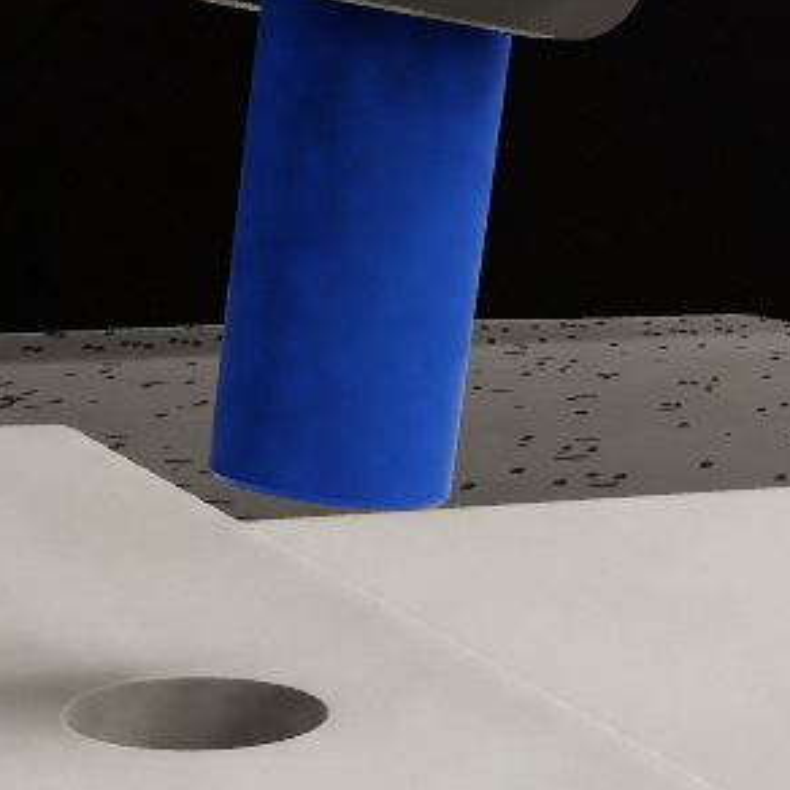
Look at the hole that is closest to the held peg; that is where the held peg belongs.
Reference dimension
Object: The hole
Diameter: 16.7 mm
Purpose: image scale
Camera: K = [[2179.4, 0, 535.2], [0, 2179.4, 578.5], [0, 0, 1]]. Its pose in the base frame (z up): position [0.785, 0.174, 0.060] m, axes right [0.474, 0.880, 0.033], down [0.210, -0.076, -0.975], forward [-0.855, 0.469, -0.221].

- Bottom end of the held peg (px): [328, 487]
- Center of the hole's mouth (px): [196, 710]
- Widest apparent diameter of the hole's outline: 263 px
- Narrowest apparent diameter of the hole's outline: 73 px
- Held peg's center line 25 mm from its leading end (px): [377, 97]
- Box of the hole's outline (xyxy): [64, 675, 327, 749]
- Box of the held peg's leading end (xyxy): [206, 465, 448, 511]
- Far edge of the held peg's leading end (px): [324, 470]
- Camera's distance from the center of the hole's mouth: 14.3 cm
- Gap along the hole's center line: 14.3 mm
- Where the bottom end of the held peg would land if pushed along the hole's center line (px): [325, 700]

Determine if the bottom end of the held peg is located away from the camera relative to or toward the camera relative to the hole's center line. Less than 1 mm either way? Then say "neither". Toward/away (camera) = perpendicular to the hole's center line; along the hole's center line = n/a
Away

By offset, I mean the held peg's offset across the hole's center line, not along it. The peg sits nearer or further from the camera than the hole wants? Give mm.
Further, 2.4 mm.

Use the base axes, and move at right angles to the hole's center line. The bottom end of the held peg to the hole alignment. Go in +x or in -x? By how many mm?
-x, 0.8 mm

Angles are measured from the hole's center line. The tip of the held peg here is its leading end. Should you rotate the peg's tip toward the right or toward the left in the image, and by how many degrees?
Toward the right, 6.4°

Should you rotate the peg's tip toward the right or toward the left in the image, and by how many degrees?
Toward the right, 6.4°

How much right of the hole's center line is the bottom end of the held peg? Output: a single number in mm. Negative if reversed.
8.4

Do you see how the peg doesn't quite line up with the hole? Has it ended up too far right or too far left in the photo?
It's ended up too far right.

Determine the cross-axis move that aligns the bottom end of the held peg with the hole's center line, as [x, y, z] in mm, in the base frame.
[-0.8, -8.7, 0.0]

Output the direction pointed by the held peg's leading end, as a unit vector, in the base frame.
[-0.01, -0.12, -0.99]

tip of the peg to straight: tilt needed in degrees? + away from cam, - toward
+2.1°

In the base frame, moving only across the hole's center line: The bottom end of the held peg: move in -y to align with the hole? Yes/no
Yes
